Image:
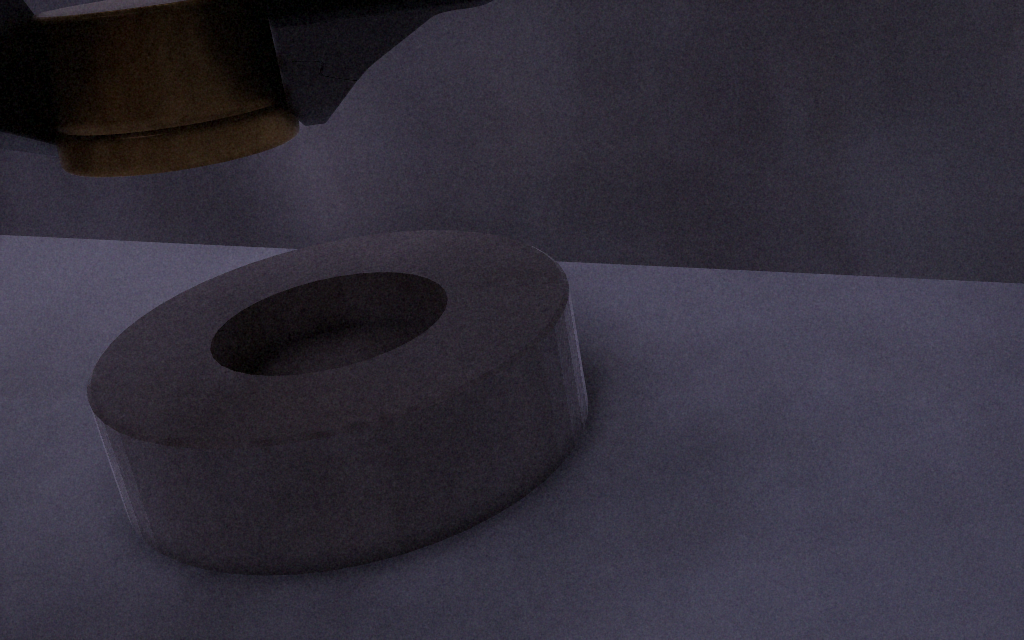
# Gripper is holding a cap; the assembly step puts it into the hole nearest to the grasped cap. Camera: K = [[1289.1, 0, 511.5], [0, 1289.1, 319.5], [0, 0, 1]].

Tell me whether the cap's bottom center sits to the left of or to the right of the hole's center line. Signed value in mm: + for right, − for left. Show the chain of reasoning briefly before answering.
Bottom at [183, 150], hole at [329, 320]
Gap along the axis ≈ 30.4 mm
Pushed straight in, it lands at [231, 319]
Its miss has a component of 94.5 px left
Scale that way ≈ 6.04 px/mm
Offset = 94.5 / 6.04 = 15.6 mm
Answer: -15.6

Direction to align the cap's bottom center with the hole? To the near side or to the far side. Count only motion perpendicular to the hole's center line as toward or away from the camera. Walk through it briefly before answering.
Bottom at [183, 150], hole at [329, 320]
Gap along the axis ≈ 30.4 mm
Pushed straight in, it lands at [231, 319]
Its miss has a component of 24.6 px to the far side
Scale that way ≈ 2.19 px/mm
Offset = 24.6 / 2.19 = 11.2 mm
Answer: near side

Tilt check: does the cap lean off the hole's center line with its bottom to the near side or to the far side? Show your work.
If it were straight, the cap would be seen about 77° from end-on
It's seen about 81° from end-on
Its back end leans 81 - 77 = 4° to the far side, so its bottom points to the near side
Answer: near side

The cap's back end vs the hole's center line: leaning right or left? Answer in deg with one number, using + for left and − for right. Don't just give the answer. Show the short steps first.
Bottom at [183, 150]
20 mm back along its center line: [157, 24]
If it were straight, that would be at [148, 27]
The difference has a component of 9.2 px right
At about 6.56 px/mm, that's 9.2 / 6.56 = 1.4 mm
Its back end leans asin(1.4 / 20) = 4° that way, so its bottom points left
Answer: -4

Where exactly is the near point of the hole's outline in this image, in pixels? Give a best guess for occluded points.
[346, 366]

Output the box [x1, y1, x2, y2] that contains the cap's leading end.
[62, 125, 300, 179]

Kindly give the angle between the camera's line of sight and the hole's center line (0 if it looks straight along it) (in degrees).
68 deg

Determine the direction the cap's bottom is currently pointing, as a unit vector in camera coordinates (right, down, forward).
[0.12, 0.94, 0.32]

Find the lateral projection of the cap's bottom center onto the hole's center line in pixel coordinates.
[285, 144]

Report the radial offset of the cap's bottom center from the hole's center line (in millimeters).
19.3 mm
